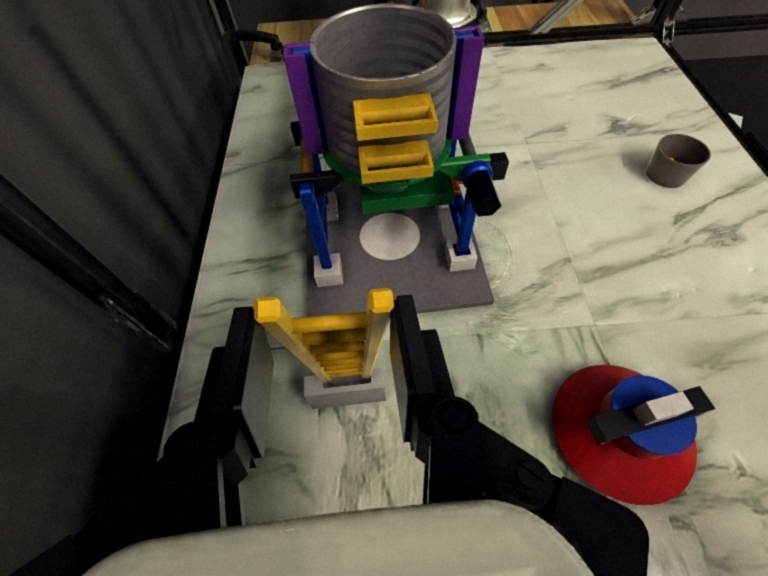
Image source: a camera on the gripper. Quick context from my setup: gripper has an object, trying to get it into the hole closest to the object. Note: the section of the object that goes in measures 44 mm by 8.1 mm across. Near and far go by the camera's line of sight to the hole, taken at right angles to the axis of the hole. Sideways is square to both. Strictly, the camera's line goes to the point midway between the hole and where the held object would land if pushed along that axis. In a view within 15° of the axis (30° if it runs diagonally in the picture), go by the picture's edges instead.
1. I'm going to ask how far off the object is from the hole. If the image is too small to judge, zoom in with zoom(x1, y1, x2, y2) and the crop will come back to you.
zoom(250, 250, 420, 420)
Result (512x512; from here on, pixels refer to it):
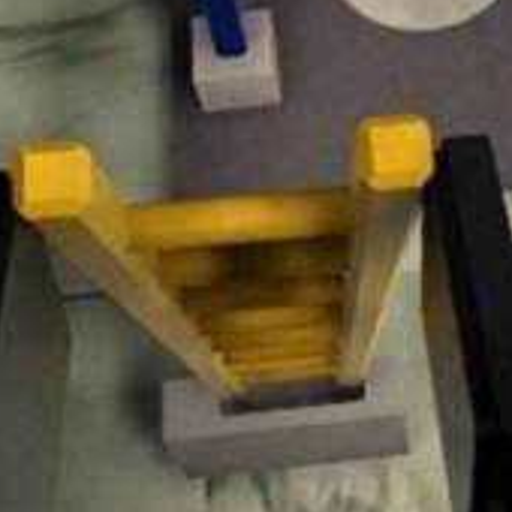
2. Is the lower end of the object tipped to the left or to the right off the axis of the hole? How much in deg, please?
0°
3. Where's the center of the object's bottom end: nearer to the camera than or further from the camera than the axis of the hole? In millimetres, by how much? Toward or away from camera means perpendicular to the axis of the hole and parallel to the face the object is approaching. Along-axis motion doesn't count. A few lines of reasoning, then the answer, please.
Lower end at [290, 378], hole at [291, 393]
Gap along the axis ≈ 4.5 mm
Pushed straight in, it lands at [292, 383]
Its miss has a component of 9.0 px further from the camera
Scale that way ≈ 3.05 px/mm
Offset = 9.0 / 3.05 = 3.0 mm
Final answer: further, 3.0 mm
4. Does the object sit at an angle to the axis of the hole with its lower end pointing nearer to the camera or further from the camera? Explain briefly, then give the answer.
If it were straight, the object would be seen about 21° from end-on
It's seen about 5° from end-on
Its back end leans 21 - 5 = 16° nearer to the camera, so its lower end points further from the camera
Final answer: further
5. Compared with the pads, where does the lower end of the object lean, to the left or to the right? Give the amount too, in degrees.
0°
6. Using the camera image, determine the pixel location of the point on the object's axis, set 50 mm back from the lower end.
[285, 362]
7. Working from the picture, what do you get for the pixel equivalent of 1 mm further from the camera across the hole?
3.1
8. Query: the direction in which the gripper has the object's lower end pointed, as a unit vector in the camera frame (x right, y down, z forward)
[-0.06, 0.30, 0.95]
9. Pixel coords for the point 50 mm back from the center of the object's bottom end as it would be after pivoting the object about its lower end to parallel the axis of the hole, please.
[268, 316]
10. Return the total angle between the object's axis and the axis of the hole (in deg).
16°
